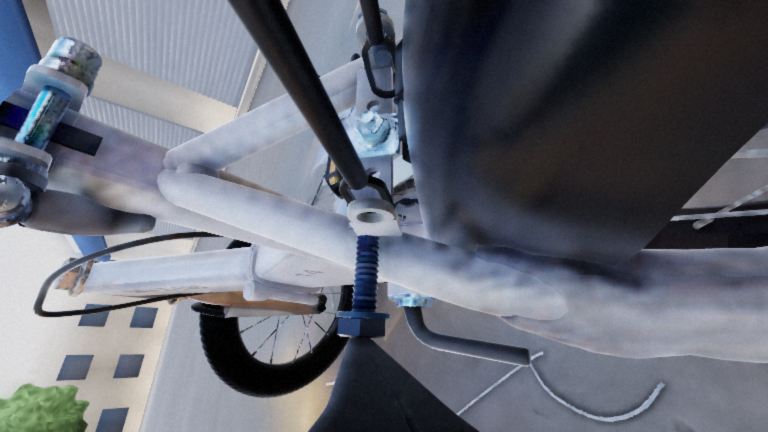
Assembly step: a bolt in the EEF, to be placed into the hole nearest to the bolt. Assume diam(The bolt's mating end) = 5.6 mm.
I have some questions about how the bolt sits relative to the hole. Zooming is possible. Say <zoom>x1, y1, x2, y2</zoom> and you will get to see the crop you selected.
<zoom>270, 190, 510, 430</zoom>
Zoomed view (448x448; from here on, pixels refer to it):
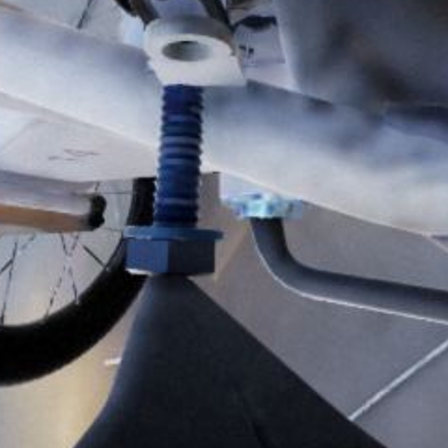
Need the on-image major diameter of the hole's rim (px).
52
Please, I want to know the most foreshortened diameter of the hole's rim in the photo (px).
21
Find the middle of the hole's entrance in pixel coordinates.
[187, 51]
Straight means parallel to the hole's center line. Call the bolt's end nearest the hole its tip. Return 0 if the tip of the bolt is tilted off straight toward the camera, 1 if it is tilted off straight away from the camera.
0
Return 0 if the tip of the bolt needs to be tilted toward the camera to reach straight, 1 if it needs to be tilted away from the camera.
1
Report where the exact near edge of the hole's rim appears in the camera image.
[188, 41]
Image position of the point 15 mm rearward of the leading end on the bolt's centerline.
[176, 210]
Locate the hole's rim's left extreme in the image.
[161, 50]
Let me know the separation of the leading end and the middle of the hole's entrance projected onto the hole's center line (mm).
6.3
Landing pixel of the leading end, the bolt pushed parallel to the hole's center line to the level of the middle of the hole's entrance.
[185, 45]
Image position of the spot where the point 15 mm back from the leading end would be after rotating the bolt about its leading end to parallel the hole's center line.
[178, 210]
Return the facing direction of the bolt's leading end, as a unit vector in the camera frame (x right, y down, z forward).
[0.04, -0.95, 0.32]
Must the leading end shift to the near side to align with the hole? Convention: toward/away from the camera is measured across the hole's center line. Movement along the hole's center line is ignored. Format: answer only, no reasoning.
No
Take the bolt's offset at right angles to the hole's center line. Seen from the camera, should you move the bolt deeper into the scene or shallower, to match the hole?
Deeper
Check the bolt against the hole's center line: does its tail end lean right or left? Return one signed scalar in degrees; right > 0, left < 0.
-1
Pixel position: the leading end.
[183, 90]
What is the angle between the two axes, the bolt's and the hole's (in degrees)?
5
